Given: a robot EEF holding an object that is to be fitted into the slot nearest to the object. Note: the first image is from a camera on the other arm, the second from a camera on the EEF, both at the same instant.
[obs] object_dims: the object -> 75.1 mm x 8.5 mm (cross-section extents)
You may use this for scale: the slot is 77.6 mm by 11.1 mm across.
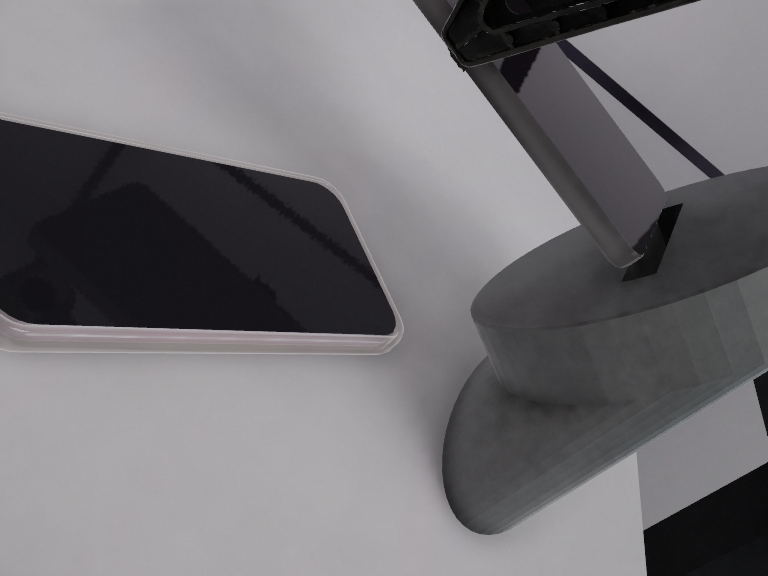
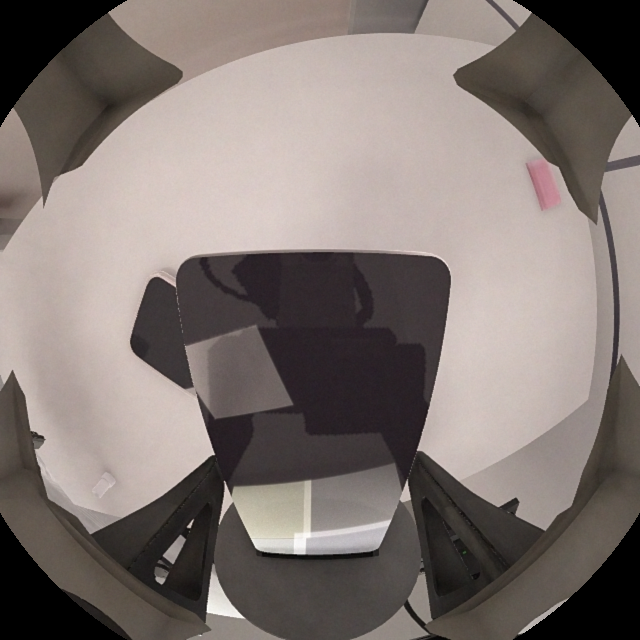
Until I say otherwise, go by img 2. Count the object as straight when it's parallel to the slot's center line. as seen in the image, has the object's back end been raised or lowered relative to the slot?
it's been raised.
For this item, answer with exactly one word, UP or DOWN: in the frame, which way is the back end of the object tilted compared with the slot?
UP
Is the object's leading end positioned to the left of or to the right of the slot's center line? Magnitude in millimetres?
0 mm
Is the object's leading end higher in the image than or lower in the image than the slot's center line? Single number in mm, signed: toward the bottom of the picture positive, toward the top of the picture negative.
-2
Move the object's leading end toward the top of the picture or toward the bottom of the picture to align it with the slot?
Down
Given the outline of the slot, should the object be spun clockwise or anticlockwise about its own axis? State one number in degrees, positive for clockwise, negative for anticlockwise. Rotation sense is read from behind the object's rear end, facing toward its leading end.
0
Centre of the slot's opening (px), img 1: [655, 238]
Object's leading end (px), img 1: [646, 232]
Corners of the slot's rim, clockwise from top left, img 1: [654, 211], [683, 202], [656, 273], [620, 283]
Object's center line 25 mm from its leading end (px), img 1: [603, 173]
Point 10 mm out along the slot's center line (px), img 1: [645, 211]
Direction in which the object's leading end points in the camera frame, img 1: [0.61, 0.79, 0.06]
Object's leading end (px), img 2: [317, 549]
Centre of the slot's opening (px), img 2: [317, 552]
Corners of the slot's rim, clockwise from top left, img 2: [257, 540], [377, 540], [379, 555], [255, 555]
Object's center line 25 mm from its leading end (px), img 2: [316, 534]
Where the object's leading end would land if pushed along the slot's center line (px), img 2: [317, 549]
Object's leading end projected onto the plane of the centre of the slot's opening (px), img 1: [649, 240]
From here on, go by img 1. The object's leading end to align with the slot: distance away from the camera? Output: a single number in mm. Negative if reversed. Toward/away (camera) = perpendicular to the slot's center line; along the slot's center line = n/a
0
